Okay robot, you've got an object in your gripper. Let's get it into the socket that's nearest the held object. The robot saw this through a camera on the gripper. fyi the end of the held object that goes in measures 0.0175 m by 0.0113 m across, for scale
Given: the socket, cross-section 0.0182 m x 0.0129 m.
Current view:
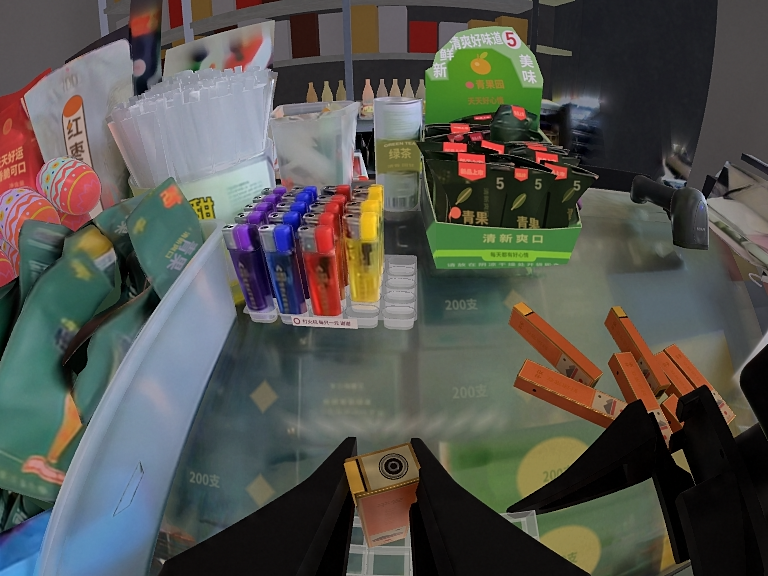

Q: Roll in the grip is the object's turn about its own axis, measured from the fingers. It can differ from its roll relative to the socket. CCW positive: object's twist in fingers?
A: +19°
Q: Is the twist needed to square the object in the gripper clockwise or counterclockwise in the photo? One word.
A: clockwise
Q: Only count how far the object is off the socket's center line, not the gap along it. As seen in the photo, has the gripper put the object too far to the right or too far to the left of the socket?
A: It has put it too far to the left.
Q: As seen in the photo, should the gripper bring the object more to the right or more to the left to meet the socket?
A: It should bring it more to the right.
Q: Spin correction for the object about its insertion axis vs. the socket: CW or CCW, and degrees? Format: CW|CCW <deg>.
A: CW 19
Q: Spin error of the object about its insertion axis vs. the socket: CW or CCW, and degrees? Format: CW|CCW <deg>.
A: CCW 19
